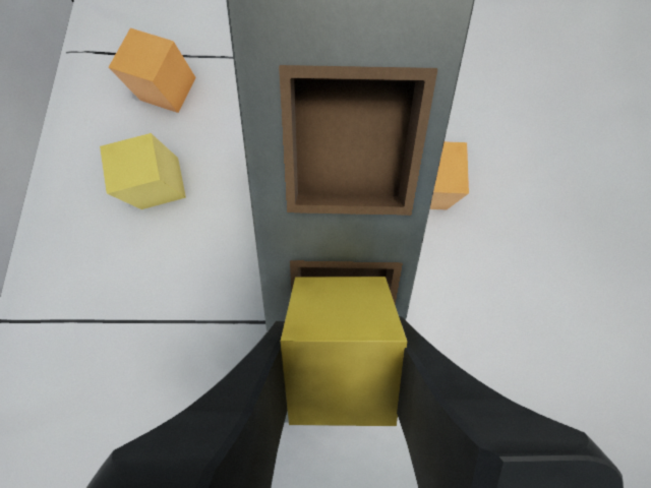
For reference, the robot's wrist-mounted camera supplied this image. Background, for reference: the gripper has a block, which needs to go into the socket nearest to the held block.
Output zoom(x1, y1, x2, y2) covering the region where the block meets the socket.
zoom(170, 160, 440, 430)
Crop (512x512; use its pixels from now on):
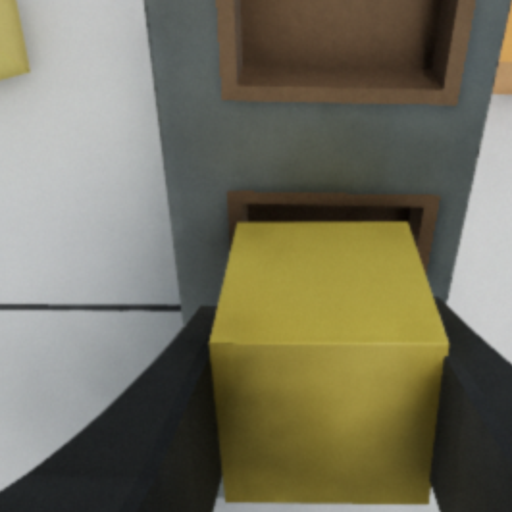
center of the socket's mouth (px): (328,275)
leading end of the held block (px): (321,292)
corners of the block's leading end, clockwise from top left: (236,221), (408,221), (397,354), (245,354)
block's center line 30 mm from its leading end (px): (325,387)
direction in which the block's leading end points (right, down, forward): [0.02, -0.40, 0.92]
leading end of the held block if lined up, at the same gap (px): (329,298)
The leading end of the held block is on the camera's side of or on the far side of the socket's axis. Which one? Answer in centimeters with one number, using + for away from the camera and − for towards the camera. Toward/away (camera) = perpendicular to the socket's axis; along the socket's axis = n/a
-0.22
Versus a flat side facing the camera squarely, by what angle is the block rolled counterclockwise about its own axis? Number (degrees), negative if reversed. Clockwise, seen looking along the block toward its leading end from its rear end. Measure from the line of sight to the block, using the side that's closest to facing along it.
-2.1
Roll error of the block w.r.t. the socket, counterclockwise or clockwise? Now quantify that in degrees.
counterclockwise, 2.0 deg
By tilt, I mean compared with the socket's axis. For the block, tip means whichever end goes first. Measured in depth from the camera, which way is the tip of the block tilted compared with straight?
Away from the camera
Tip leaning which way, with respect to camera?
Away from the camera.
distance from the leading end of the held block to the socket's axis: 0.29 cm
